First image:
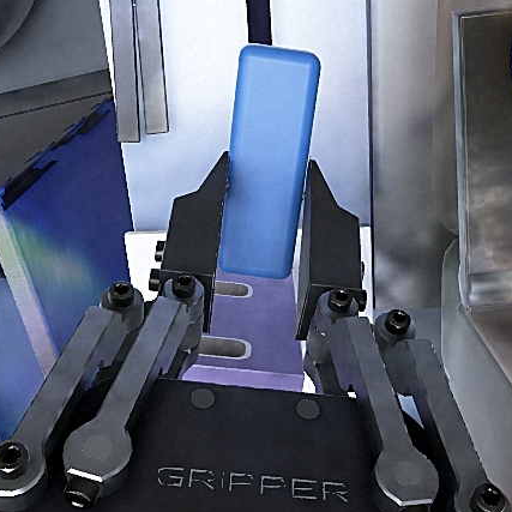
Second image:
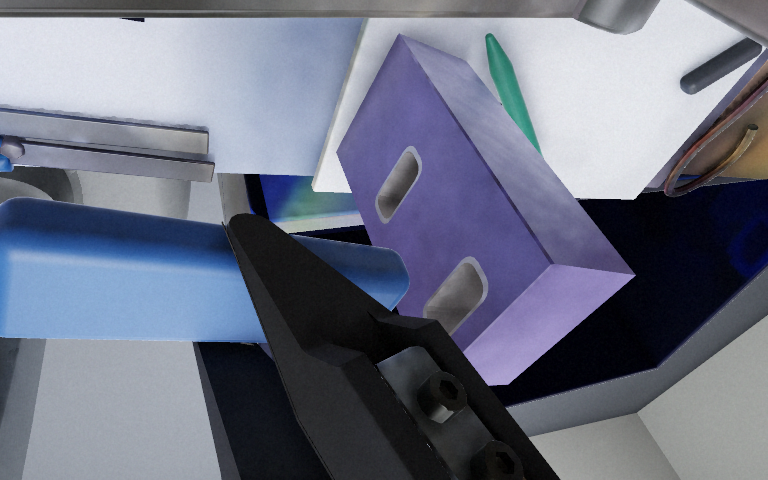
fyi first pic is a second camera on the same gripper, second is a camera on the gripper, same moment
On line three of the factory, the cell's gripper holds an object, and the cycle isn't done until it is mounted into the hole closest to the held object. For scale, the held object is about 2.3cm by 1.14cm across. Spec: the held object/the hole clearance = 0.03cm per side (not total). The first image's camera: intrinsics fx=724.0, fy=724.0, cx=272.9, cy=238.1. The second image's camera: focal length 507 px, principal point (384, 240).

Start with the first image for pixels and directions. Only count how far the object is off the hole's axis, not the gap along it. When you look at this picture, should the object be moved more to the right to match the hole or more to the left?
left
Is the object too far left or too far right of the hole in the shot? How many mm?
Right, 11.3 mm
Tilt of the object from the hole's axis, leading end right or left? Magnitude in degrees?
0.3° left
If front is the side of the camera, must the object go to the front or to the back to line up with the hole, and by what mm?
To the back, 9.4 mm.
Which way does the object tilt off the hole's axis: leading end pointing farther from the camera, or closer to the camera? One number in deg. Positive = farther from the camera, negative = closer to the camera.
-0.7
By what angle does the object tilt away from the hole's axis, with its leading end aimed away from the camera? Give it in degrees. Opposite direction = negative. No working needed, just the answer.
-0.7
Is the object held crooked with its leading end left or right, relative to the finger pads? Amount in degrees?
0.2° right
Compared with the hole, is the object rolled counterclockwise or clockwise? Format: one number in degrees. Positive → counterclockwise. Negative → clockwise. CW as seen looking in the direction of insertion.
0.7
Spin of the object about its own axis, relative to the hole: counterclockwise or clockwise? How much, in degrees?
0.7° counterclockwise
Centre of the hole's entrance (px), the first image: (210, 346)
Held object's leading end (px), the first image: (253, 274)
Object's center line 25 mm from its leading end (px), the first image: (263, 196)
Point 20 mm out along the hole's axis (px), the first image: (216, 291)
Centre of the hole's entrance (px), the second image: (453, 301)
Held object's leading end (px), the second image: (386, 298)
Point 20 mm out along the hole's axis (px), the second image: (392, 297)
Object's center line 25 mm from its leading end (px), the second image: (274, 289)
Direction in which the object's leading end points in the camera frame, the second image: [0.83, 0.13, 0.54]
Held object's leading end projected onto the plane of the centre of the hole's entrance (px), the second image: (492, 305)
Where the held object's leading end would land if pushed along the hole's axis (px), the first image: (243, 363)
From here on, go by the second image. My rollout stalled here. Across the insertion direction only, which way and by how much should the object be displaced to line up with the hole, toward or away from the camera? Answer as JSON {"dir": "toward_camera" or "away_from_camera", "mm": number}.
{"dir": "away_from_camera", "mm": 14.7}
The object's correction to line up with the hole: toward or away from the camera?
Away
